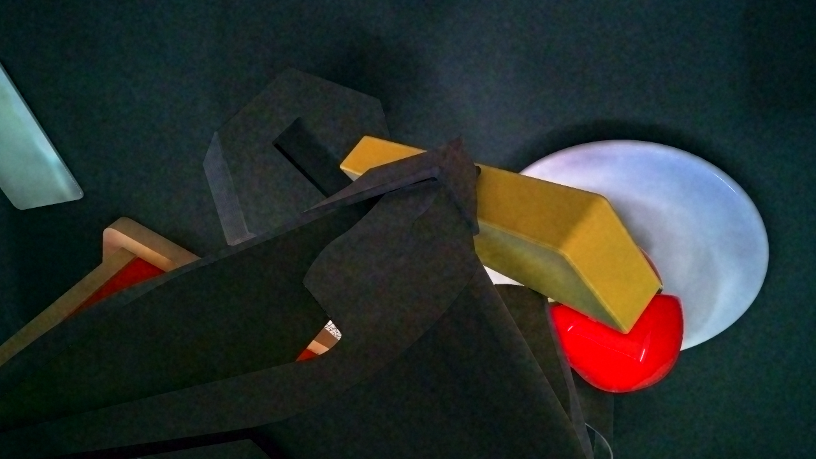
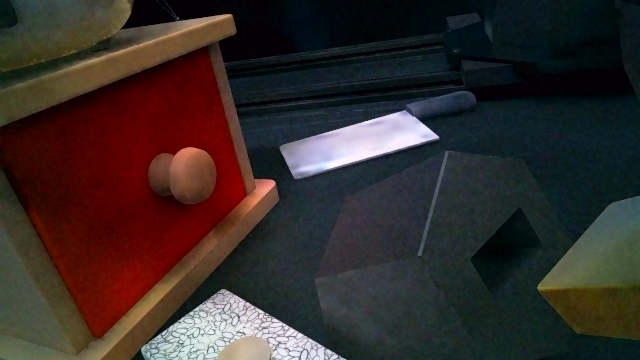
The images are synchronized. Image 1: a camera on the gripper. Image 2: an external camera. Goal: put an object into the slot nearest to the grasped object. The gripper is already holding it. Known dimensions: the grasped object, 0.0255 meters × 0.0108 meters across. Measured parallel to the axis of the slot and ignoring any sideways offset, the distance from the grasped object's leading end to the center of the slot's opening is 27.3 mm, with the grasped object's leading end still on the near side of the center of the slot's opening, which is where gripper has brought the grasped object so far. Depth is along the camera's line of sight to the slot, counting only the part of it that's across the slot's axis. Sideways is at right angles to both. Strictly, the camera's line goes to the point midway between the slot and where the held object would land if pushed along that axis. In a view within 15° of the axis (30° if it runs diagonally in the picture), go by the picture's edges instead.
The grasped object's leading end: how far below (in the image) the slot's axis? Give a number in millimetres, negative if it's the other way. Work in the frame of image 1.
14

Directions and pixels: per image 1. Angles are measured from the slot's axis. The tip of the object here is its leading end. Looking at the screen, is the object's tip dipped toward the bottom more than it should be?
No

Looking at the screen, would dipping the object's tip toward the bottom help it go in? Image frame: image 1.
Yes

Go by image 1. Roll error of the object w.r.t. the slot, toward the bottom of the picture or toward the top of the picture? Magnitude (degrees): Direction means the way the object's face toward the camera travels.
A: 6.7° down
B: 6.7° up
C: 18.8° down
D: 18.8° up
A

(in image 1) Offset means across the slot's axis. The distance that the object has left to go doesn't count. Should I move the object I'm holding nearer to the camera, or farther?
I should move it nearer.

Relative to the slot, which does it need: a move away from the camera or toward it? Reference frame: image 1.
toward
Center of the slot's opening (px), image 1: (317, 161)
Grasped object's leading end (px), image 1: (381, 180)
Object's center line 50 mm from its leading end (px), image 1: (505, 228)
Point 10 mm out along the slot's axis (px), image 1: (327, 155)
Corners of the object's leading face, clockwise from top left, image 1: (363, 133), (421, 194), (397, 224), (336, 165)
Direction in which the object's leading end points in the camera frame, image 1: [-0.52, -0.26, 0.81]
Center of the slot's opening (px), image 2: (508, 251)
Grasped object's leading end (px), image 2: (592, 265)
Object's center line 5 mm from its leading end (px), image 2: (612, 263)
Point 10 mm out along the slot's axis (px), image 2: (543, 245)
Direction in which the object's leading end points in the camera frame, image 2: [-0.15, 0.25, 0.96]
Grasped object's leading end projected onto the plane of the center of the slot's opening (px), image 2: (480, 280)
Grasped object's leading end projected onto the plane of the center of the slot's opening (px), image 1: (349, 195)
